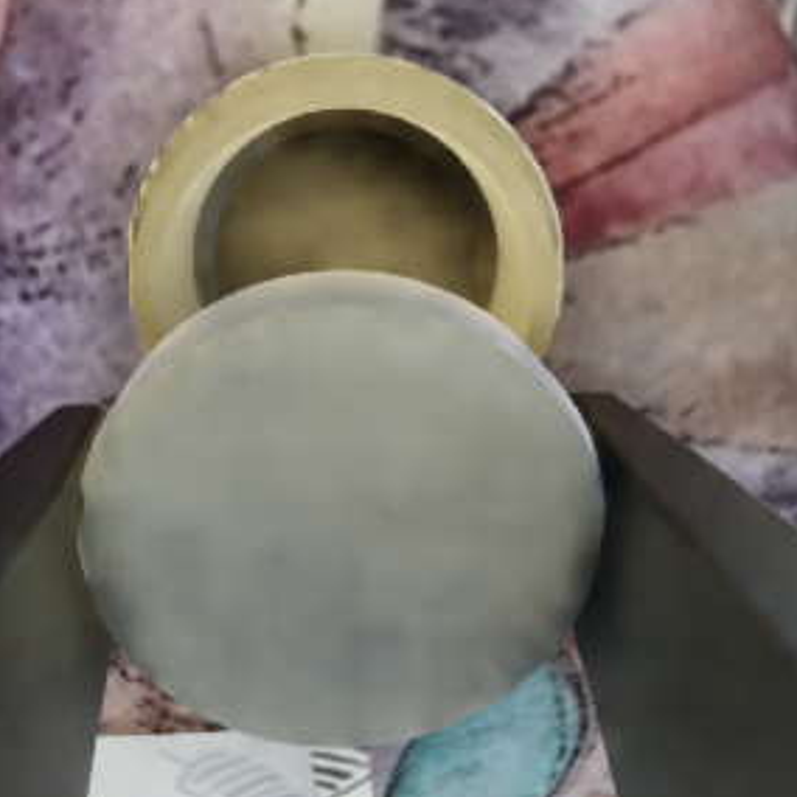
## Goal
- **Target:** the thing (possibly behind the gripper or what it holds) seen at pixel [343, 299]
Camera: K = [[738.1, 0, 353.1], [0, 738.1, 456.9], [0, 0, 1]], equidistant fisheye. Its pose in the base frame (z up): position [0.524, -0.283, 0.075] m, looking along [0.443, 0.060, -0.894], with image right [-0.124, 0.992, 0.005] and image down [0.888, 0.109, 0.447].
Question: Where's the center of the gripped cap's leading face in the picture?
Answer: [340, 512]
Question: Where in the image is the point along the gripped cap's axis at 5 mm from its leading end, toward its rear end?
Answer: [343, 546]
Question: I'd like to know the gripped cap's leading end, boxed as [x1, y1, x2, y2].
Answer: [99, 268, 575, 689]
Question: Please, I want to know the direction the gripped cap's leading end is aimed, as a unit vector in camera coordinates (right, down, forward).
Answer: [-0.06, -0.44, 0.90]
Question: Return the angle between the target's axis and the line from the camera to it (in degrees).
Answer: 14.3 degrees
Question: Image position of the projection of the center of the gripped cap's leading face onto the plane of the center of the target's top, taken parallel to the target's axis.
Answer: [341, 486]
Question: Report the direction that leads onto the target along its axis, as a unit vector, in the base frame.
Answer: [0.00, 0.00, -1.00]
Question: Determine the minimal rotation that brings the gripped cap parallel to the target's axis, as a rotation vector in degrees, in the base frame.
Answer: [3, 1, 0]
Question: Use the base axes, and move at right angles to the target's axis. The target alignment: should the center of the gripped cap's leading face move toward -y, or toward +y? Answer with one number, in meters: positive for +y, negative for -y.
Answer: -0.0017
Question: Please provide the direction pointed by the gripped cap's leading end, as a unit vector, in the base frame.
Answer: [0.01, -0.05, -1.00]
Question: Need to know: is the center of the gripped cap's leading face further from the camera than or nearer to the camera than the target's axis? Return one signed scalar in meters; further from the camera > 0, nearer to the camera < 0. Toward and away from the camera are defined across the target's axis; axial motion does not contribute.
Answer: 0.0164
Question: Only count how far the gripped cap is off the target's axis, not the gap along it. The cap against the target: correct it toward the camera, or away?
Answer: toward the camera
